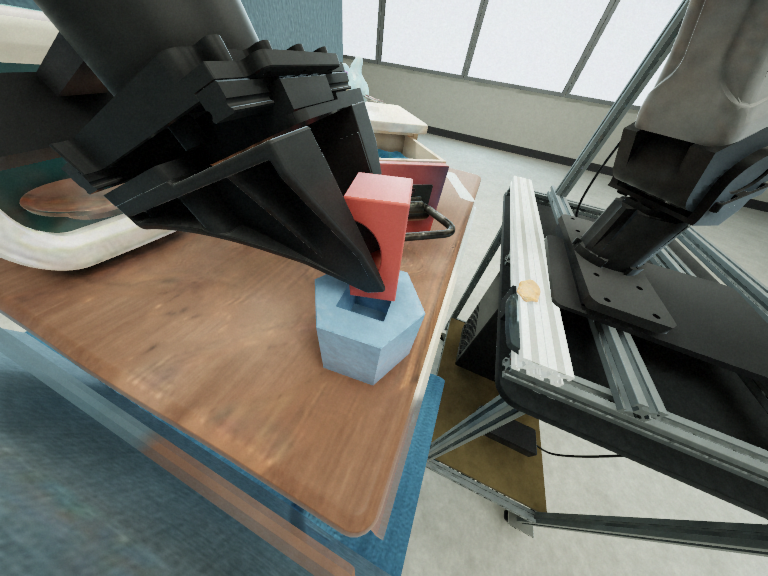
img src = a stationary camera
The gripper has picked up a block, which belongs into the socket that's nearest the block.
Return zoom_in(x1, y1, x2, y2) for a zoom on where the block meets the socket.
zoom_in(260, 190, 450, 380)
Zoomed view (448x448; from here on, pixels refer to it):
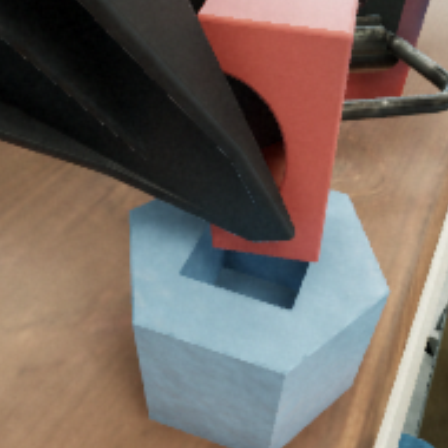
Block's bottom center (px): (273, 217)
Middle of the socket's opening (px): (255, 248)
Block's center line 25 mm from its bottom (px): (277, 142)
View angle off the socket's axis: 41.8°
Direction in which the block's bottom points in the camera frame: [-0.06, 0.69, 0.72]
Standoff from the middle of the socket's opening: 4.9 mm
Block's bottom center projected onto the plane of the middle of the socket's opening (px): (272, 229)
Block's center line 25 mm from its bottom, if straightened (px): (283, 143)
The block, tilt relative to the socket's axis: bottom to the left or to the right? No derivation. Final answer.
Right
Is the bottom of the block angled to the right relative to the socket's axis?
Yes
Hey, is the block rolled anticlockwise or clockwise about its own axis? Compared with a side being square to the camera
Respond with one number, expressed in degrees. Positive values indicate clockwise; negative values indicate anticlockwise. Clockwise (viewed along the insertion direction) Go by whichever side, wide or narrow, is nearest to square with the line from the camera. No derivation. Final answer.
7.2
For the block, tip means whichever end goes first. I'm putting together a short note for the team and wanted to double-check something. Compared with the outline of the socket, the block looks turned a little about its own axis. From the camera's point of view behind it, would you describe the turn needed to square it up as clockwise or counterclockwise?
Clockwise
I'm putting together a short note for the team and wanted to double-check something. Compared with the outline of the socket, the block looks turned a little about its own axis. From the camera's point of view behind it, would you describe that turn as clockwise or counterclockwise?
Counterclockwise
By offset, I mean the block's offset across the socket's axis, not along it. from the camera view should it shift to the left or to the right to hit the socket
to the left
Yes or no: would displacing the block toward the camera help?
Yes
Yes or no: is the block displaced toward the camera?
No
